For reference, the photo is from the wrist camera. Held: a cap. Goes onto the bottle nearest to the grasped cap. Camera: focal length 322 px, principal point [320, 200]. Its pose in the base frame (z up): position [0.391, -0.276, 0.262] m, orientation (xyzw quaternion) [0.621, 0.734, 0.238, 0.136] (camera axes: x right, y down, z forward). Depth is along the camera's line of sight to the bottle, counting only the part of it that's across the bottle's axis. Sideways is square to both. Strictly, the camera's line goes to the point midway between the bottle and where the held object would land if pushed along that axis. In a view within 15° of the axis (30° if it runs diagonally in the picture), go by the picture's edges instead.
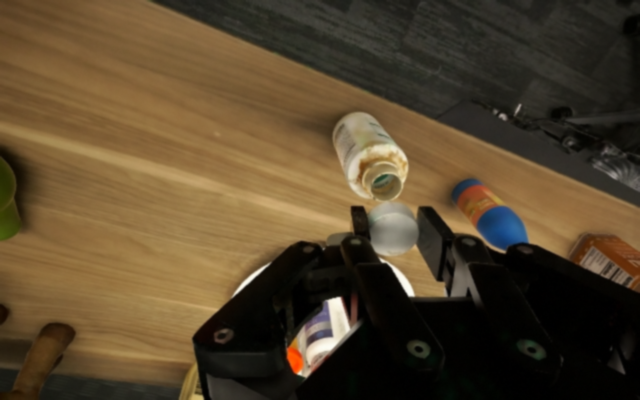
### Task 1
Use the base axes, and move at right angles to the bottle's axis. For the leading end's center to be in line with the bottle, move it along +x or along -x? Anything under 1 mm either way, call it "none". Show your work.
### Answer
Move right ≈ 7.9 mm, along [-0.64, 0.77, 0.00]
Move to the far side ≈ 1.1 mm, along [0.77, 0.64, 0.00]
x: 7.9 × -0.64 + 1.1 × 0.77 = -4.2 mm
Answer: -x
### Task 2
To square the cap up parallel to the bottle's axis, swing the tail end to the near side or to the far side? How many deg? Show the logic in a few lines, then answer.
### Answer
If it were straight, the cap would be seen about 40° from end-on
It's seen about 35° from end-on
Its tail end leans 40 - 35 = 5° to the near side, so its leading end points to the far side
Answer: Far side, 5 degrees
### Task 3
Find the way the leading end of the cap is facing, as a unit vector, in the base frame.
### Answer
[0.02, 0.11, -0.99]
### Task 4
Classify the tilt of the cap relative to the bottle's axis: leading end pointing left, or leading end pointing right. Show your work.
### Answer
Leading end at [389, 223]
10 mm back along its center line: [392, 234]
If it were straight, that would be at [394, 235]
The difference has a component of 1.5 px left
At about 2.01 px/mm, that's 1.5 / 2.01 = 0.7 mm
Its tail end leans asin(0.7 / 10) = 4° that way, so its leading end points right
Answer: Right
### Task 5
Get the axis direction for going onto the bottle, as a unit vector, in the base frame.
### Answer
[0.00, 0.00, -1.00]
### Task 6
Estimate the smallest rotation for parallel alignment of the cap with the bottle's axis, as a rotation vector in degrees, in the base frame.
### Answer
[-6, 1, 0]
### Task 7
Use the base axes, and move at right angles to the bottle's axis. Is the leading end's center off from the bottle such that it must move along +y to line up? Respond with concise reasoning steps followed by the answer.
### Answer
Move right ≈ 7.9 mm, along [-0.64, 0.77, 0.00]
Move to the far side ≈ 1.1 mm, along [0.77, 0.64, 0.00]
y: 7.9 × 0.77 + 1.1 × 0.64 = 6.8 mm
Answer: Yes
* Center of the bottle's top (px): [386, 187]
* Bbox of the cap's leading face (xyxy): [363, 201, 414, 244]
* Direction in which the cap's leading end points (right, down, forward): [0.01, -0.49, 0.87]
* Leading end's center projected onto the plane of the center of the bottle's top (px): [374, 192]
